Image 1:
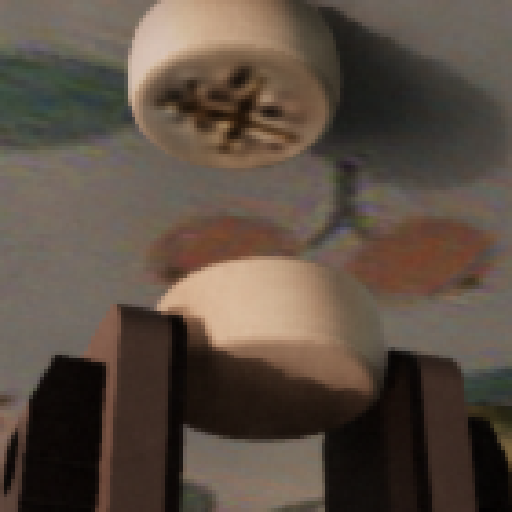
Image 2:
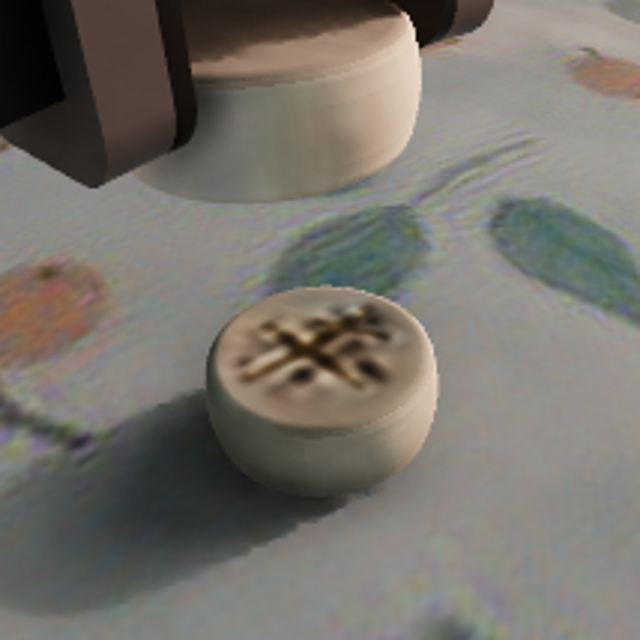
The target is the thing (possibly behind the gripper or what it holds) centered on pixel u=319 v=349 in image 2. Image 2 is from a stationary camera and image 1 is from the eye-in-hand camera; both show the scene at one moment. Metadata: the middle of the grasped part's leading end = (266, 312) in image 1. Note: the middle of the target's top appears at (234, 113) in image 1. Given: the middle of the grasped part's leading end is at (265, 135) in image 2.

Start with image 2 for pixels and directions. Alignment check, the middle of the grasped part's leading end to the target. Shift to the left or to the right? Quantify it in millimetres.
right, 3.2 mm
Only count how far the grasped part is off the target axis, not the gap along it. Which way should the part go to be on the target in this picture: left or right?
right
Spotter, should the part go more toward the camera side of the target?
No
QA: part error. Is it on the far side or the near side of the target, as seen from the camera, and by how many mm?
Near side, 2.1 mm
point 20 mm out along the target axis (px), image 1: (234, 259)
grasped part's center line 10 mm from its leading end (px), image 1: (269, 395)
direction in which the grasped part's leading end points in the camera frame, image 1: [-0.05, -0.87, 0.50]
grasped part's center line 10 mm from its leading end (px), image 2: (254, 22)
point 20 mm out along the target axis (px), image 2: (307, 179)
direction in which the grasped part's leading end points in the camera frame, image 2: [0.07, 0.64, 0.76]
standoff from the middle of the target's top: 25.7 mm
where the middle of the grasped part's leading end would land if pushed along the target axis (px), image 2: (288, 366)
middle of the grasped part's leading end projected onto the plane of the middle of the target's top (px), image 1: (264, 122)
